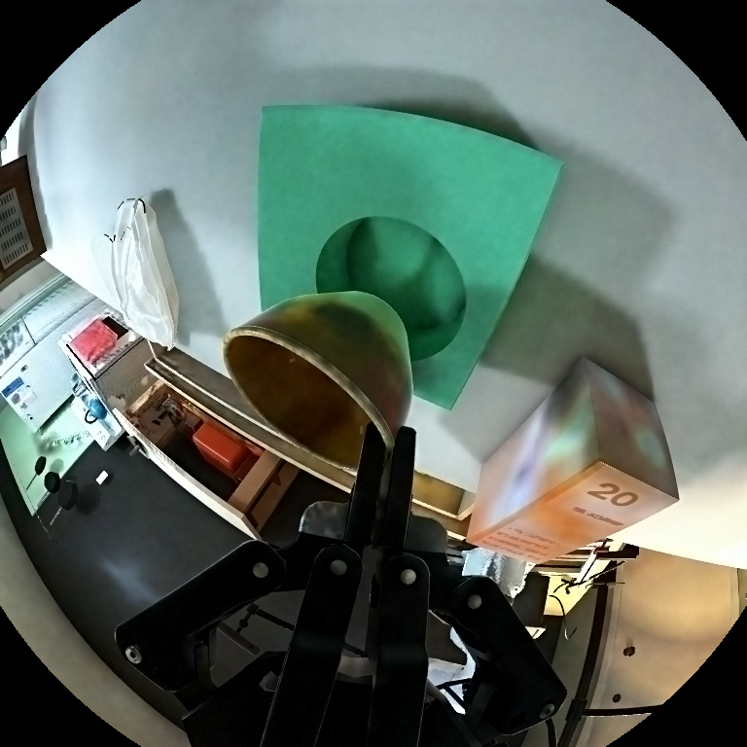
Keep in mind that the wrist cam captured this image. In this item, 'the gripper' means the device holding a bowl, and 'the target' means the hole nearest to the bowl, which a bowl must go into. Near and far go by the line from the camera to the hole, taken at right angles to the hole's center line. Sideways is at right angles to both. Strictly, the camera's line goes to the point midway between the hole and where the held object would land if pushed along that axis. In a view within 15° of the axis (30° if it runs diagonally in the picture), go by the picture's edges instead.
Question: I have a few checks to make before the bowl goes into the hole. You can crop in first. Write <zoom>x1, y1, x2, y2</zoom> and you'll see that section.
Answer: <zoom>210, 140, 560, 490</zoom>
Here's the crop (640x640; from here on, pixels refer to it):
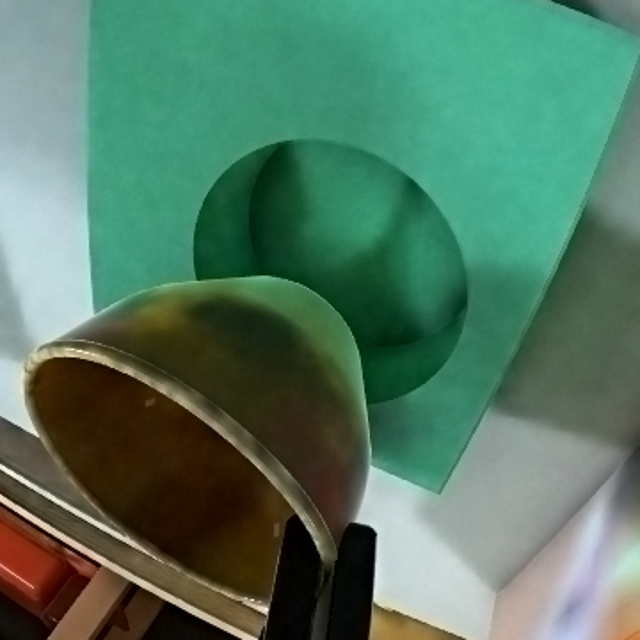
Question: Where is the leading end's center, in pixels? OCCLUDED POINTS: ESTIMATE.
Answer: (291, 341)
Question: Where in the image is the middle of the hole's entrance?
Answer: (319, 284)
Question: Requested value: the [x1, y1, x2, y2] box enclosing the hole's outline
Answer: [193, 139, 466, 405]
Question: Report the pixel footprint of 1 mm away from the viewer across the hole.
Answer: 3.7
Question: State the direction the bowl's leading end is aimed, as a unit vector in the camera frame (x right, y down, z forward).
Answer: [0.48, -0.67, 0.57]
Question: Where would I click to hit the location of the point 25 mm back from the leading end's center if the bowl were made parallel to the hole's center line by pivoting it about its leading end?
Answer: (241, 401)
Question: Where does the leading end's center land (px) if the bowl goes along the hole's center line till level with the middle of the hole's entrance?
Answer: (296, 334)
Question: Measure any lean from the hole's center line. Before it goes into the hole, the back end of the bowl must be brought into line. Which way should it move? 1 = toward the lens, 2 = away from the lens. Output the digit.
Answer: 1
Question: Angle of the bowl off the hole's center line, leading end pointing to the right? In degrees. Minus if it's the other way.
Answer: 1
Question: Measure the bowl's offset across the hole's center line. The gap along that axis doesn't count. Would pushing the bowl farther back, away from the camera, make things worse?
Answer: Yes
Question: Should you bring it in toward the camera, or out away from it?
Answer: In toward the camera
